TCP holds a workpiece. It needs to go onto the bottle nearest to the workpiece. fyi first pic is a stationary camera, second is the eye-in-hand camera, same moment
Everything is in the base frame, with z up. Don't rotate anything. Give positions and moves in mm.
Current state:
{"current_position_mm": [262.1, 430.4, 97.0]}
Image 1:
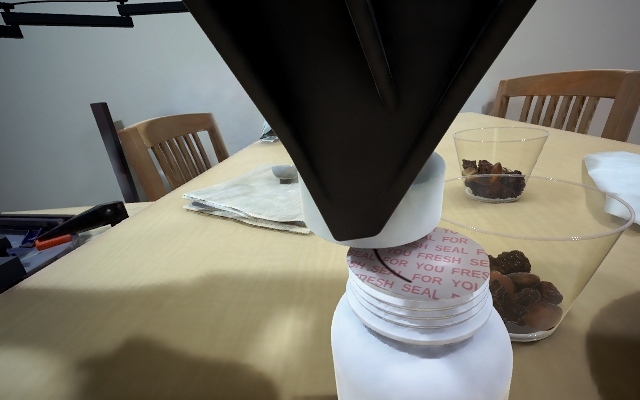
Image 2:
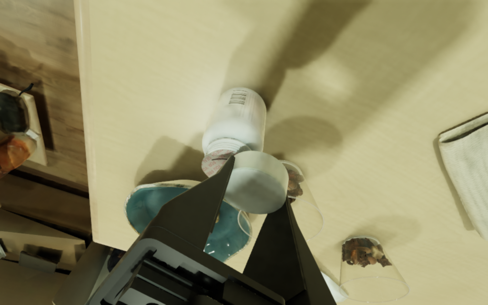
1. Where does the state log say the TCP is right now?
[262.1, 430.4, 97.0]
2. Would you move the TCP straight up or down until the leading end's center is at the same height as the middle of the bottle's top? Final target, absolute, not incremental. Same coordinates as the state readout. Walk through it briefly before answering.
Now at [262.1, 430.4, 97.0]
Move by [0.0, 0.0, -5.3]
x: 262.1 + 0.0 = 262.1
y: 430.4 + 0.0 = 430.4
z: 97.0 - 5.3 = 91.7
=> [262.1, 430.4, 91.7]
